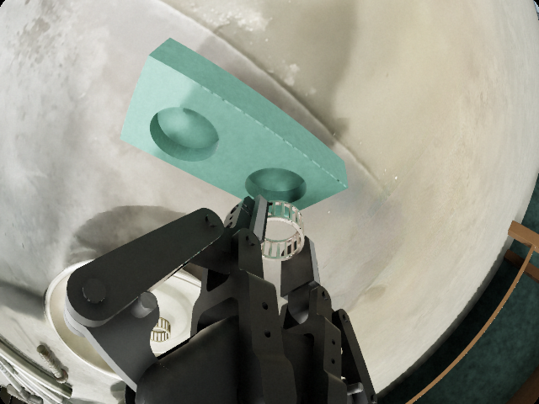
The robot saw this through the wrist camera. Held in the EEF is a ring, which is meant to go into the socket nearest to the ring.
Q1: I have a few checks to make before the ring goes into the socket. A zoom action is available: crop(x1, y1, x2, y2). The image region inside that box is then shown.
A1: crop(200, 120, 340, 260)
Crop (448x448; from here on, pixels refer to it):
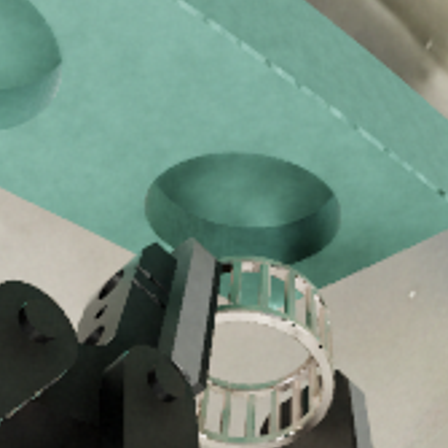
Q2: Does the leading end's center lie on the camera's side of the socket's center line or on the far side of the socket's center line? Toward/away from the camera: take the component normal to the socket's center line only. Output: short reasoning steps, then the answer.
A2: Leading end at (245, 327), socket at (242, 217)
Gap along the axis ≈ 16.9 mm
Pushed straight in, it lands at (251, 255)
Its miss has a component of 37.2 px away from the camera
Scale that way ≈ 2.77 px/mm
Offset = 37.2 / 2.77 = 13.4 mm
So: far side
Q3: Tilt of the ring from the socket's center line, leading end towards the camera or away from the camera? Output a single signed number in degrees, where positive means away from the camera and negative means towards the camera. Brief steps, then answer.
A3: If it were straight, the ring would be seen about 63° from end-on
It's seen about 36° from end-on
Its back end leans 63 - 36 = 27° towards the camera, so its leading end points away from the camera
So: 27
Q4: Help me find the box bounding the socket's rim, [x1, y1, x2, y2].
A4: [143, 152, 341, 269]
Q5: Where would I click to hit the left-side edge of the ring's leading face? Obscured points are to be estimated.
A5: (161, 320)
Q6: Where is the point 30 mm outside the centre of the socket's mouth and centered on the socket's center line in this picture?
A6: (230, 359)
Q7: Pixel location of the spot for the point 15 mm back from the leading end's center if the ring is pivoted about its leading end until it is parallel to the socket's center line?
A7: (240, 399)
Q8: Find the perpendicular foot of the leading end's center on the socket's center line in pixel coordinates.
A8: (236, 293)
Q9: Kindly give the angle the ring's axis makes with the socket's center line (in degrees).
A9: 27 deg
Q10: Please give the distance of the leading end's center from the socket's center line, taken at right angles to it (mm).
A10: 13.6 mm
